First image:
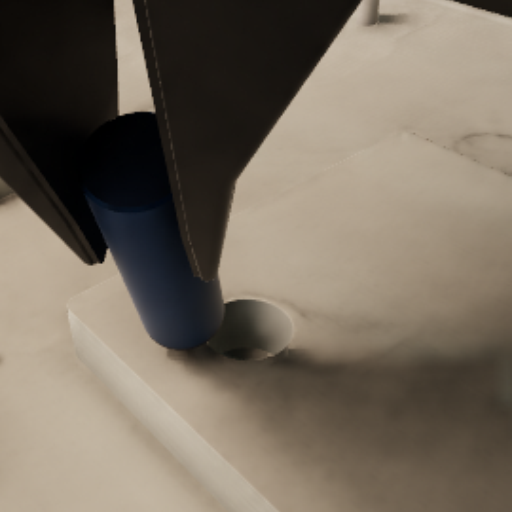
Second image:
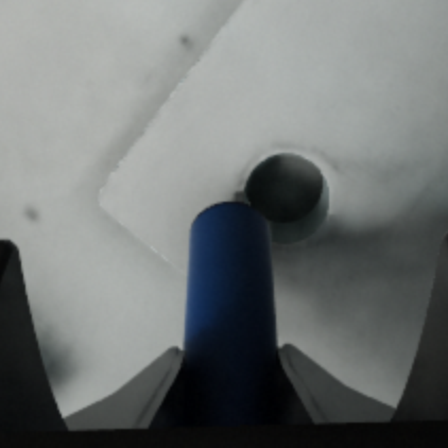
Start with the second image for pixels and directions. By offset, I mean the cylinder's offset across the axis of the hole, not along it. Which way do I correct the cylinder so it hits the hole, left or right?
right
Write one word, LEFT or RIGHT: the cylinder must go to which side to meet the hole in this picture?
RIGHT
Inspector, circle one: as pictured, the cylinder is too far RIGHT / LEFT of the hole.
Left
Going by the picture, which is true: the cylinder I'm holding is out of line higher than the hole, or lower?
lower
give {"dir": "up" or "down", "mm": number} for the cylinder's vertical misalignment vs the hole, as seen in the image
{"dir": "down", "mm": 5}
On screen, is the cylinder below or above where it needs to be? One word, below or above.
below
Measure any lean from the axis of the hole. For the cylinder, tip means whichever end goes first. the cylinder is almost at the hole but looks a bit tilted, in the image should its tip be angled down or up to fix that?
its tip should be angled down.
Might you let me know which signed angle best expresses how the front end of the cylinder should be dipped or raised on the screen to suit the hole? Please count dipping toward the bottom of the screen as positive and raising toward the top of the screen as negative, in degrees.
+25°
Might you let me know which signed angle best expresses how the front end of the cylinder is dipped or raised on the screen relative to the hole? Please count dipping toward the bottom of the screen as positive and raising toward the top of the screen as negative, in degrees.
-25°
